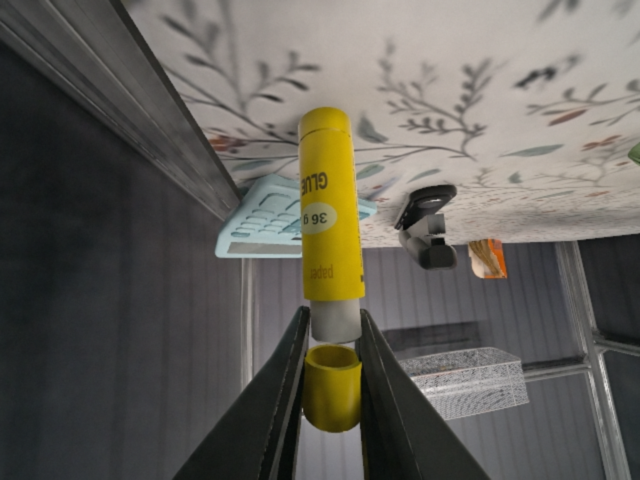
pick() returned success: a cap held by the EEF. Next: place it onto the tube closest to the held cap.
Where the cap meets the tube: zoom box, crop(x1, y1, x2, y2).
crop(270, 300, 400, 430)
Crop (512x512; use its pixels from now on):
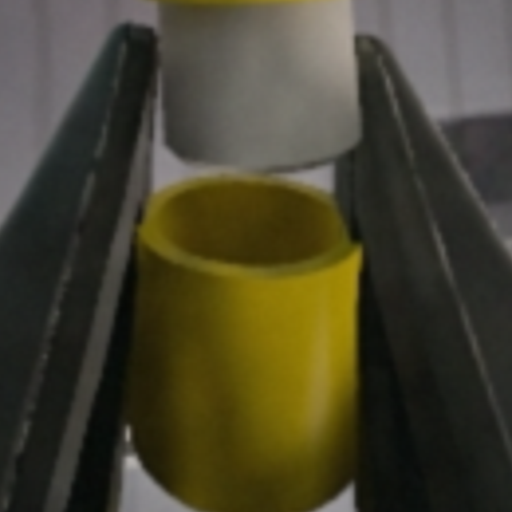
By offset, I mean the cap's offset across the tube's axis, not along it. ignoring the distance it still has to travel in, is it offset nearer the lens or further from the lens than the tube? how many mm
further from the lens, 12.6 mm
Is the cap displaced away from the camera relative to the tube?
Yes
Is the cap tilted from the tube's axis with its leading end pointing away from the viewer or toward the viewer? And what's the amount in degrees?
toward, 2 degrees
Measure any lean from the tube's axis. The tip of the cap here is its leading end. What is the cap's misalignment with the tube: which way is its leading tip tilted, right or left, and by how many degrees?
Right, 4 degrees
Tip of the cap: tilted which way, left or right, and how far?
4° to the right
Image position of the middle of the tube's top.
[261, 143]
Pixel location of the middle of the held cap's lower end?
[248, 219]
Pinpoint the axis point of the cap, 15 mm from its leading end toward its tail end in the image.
[247, 362]
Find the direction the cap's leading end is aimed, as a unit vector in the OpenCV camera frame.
[0.02, -0.99, 0.11]
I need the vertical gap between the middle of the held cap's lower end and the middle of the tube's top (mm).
11.8 mm
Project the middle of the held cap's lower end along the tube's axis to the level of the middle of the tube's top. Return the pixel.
[242, 109]
